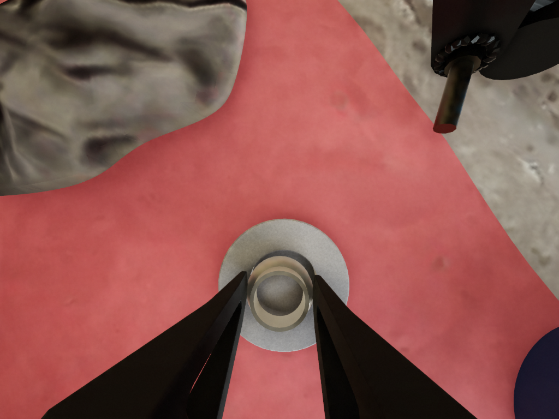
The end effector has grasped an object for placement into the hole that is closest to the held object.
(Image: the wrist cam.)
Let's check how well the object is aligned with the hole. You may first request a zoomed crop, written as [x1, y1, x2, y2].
[210, 230, 350, 370]
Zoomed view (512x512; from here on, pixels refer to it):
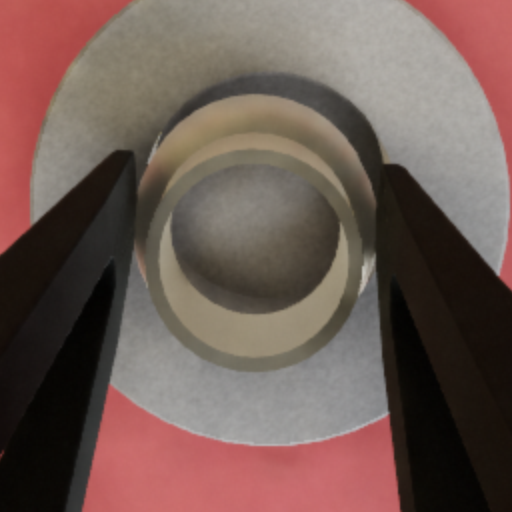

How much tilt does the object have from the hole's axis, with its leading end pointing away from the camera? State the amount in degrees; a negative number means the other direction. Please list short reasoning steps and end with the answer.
Leading end at (255, 212)
10 mm back along its center line: (254, 236)
If it were straight, that would be at (255, 236)
The difference has a component of 0.1 px towards the camera
At about 6.88 px/mm, that's 0.1 / 6.88 = 0.0 mm
Its back end leans asin(0.0 / 10) = 0° that way
So: 0

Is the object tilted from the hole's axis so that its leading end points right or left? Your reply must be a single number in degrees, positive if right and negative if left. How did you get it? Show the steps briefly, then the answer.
Leading end at (255, 212)
10 mm back along its center line: (254, 236)
If it were straight, that would be at (255, 236)
The difference has a component of 0.7 px left
At about 6.74 px/mm, that's 0.7 / 6.74 = 0.1 mm
Its back end leans asin(0.1 / 10) = 1° that way, so its leading end points right
So: 1

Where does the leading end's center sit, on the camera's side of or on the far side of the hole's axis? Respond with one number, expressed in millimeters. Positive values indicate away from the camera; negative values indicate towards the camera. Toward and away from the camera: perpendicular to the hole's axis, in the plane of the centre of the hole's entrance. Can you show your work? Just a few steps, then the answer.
Leading end at (255, 212), hole at (269, 199)
Gap along the axis ≈ 4.7 mm
Pushed straight in, it lands at (255, 202)
Its miss has a component of 2.9 px away from the camera
Scale that way ≈ 6.01 px/mm
Offset = 2.9 / 6.01 = 0.5 mm
So: 0.5
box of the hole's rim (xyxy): [142, 71, 395, 328]
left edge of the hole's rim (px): (142, 200)
